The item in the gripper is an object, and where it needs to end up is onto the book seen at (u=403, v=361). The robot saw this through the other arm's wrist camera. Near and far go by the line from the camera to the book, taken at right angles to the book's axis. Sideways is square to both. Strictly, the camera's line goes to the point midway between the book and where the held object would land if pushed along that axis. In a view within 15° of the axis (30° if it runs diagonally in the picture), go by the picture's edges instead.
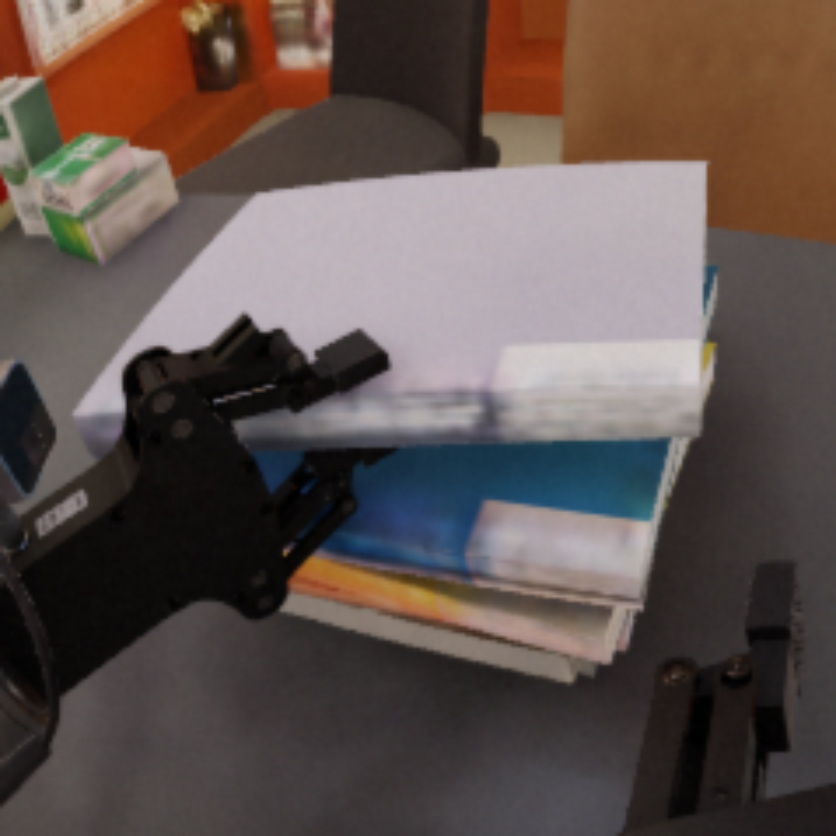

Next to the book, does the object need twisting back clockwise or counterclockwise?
clockwise
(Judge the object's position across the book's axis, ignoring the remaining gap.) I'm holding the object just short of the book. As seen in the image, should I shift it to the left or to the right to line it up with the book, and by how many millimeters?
To the left, 11.7 mm
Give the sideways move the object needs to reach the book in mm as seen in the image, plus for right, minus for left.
-11.7 mm
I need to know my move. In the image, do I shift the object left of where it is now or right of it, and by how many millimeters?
Left of it, 11.7 mm
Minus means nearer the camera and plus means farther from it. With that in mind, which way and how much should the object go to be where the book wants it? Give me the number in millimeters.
-8.5 mm
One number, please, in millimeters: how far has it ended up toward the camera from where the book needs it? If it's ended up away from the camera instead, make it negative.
-8.5 mm
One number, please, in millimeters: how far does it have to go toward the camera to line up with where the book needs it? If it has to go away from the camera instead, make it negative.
+8.5 mm
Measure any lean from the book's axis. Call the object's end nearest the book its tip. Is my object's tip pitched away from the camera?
No.
